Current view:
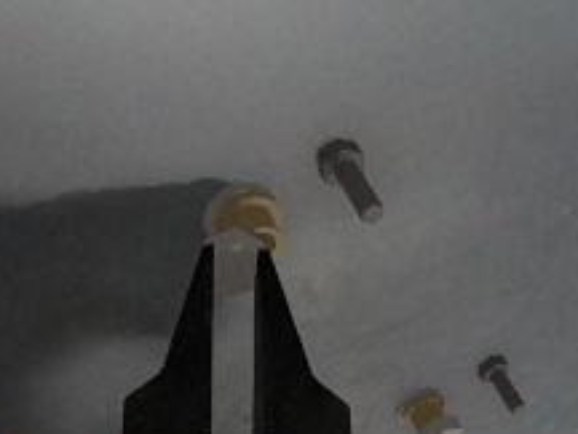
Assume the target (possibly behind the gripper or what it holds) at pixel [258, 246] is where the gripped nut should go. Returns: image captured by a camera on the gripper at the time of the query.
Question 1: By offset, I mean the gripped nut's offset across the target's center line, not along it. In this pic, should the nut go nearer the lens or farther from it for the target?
Farther
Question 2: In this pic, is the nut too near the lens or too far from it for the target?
Too near
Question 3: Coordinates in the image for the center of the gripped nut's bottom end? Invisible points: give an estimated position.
(233, 254)
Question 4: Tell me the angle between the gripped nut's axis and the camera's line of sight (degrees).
38°
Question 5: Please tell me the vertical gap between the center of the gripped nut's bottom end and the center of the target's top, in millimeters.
3 mm
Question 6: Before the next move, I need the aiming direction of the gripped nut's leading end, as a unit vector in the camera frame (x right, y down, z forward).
[-0.04, -0.48, 0.88]
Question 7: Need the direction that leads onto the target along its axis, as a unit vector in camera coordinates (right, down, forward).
[-0.27, -0.53, 0.80]
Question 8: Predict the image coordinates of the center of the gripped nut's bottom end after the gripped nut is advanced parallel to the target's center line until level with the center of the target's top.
(230, 244)
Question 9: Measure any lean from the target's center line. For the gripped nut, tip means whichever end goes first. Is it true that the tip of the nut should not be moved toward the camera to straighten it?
No
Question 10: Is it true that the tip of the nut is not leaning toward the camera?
Yes
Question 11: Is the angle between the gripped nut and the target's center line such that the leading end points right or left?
right
